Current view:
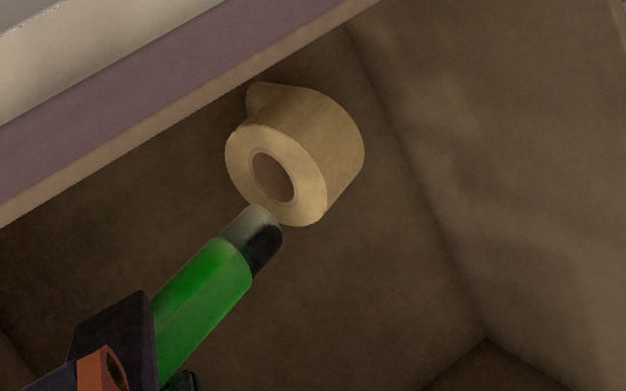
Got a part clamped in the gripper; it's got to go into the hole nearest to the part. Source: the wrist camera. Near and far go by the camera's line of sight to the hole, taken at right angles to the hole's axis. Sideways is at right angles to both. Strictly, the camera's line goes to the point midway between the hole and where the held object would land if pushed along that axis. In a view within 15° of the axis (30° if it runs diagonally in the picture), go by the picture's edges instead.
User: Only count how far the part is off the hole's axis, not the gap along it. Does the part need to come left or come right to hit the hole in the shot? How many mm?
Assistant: Left, 9.7 mm
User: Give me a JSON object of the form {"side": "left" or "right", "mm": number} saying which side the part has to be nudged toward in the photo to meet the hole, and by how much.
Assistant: {"side": "left", "mm": 9.7}
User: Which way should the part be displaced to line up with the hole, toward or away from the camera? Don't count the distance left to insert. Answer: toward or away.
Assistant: toward
